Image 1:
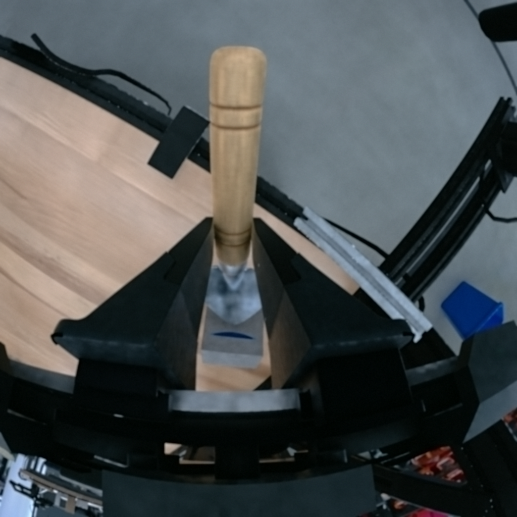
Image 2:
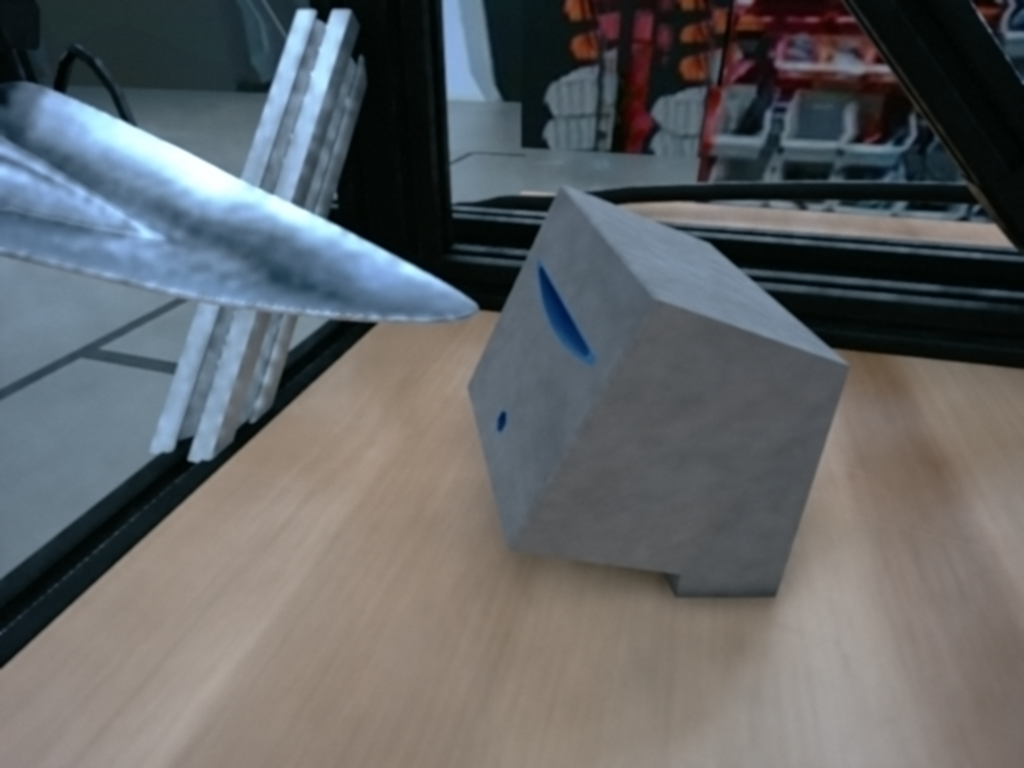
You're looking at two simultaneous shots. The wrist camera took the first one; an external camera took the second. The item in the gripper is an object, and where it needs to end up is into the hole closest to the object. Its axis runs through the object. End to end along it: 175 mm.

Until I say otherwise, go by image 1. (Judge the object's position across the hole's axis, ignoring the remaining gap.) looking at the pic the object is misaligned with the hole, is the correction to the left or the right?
to the right
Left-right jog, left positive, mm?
-1.3 mm
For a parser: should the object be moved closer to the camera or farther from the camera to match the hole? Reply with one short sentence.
It should be moved closer to the camera.
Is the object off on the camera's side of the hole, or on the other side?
the other side
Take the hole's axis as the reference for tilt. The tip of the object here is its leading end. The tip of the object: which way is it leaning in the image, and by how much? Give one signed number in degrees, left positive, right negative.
-5°
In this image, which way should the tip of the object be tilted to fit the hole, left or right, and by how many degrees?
Left, 5 degrees
